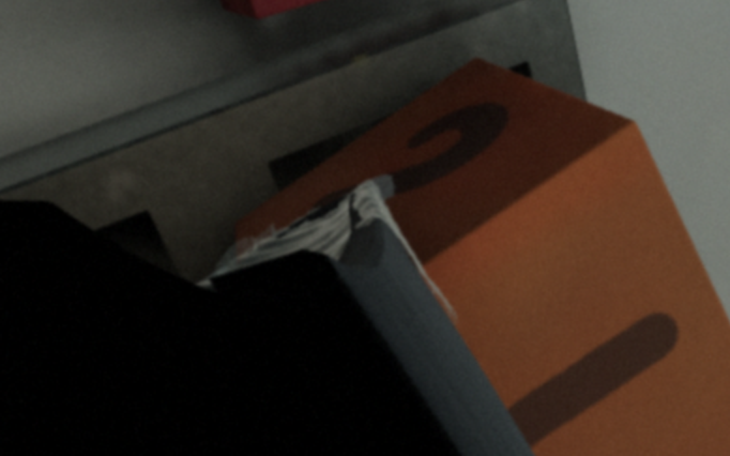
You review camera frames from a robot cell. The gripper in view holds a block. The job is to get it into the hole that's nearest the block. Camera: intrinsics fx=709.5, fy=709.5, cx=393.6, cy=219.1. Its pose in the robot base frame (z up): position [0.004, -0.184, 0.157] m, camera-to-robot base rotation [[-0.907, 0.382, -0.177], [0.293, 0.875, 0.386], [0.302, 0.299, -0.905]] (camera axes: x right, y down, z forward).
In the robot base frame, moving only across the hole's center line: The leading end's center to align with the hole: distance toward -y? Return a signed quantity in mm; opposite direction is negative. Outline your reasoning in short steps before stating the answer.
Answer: Move to the right ≈ 4.7 mm, along [-0.95, 0.31, 0.00]
Move toward the bottom of the picture ≈ 0.3 mm, along [0.31, 0.95, 0.00]
y: 4.7 × 0.31 + 0.3 × 0.95 = 1.7 mm
Final answer: -1.7
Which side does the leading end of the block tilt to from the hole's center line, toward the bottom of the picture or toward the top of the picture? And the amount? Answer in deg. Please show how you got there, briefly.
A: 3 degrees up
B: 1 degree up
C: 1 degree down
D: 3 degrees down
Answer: Leading end at x=430, y=248
30 mm back along its center line: x=485, y=329
If it were straight, that would be at x=503, y=319
The difference has a component of 8.7 px toward the bottom of the picture
At about 6.34 px/mm, that's 8.7 / 6.34 = 1.4 mm
Its rear end leans asin(1.4 / 30) = 3° that way, so its leading end points toward the top of the picture
Final answer: A
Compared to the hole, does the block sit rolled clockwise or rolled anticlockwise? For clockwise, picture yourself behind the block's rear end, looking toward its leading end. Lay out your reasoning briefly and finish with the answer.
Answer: Across its leading end, its midline runs from x=318, y=324 to x=542, y=171
Matched to the hole, that would run from x=302, y=297 to x=553, y=201
So it's rolled about 15° anticlockwise
Final answer: Anticlockwise
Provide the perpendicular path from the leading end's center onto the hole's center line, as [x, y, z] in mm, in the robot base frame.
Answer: [-4.4, 1.7, 0.0]
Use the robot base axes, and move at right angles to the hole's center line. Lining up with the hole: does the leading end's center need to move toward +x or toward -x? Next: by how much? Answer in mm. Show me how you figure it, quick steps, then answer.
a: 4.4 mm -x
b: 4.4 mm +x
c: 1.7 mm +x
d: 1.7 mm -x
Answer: Move to the right ≈ 4.7 mm, along [-0.95, 0.31, 0.00]
Move toward the bottom of the picture ≈ 0.3 mm, along [0.31, 0.95, 0.00]
x: 4.7 × -0.95 + 0.3 × 0.31 = -4.4 mm
Final answer: a
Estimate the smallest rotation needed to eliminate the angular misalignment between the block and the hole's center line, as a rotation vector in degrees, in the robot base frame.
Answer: [1, -6, 0]
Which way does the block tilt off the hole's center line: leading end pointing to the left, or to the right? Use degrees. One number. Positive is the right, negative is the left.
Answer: 5
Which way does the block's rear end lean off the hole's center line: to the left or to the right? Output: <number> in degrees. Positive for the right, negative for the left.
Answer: -5
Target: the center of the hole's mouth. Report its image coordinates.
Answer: x=441, y=236
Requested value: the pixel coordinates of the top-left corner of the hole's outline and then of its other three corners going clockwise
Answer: x=267, y=162, x=528, y=60, x=582, y=296, x=361, y=398
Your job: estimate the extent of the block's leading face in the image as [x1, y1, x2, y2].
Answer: [233, 54, 598, 412]
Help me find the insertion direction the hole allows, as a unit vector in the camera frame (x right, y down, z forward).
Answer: [-0.30, -0.30, 0.91]
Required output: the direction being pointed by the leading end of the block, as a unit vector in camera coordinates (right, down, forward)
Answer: [-0.22, -0.35, 0.91]
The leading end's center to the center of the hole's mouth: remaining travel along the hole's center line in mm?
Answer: 6.3 mm
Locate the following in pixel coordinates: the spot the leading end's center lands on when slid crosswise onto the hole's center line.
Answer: x=454, y=247
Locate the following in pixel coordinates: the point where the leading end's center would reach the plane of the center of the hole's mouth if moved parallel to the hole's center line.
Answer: x=418, y=237
